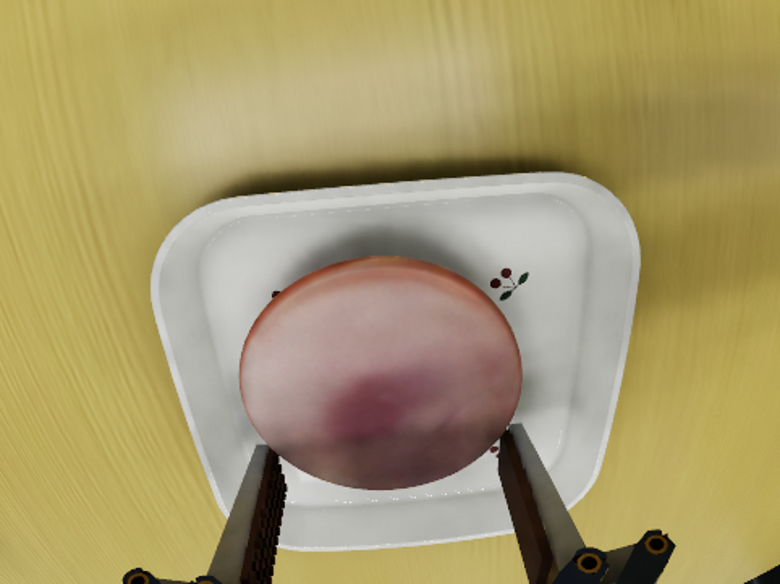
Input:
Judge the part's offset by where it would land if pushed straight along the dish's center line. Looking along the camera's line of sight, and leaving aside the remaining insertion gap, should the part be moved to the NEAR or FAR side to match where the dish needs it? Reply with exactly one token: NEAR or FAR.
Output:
FAR
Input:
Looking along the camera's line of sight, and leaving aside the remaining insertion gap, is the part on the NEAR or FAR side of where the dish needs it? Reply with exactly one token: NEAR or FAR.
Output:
NEAR
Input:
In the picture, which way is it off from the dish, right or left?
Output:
left
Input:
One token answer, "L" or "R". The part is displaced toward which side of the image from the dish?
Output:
L
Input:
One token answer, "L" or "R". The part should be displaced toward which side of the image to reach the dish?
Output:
R
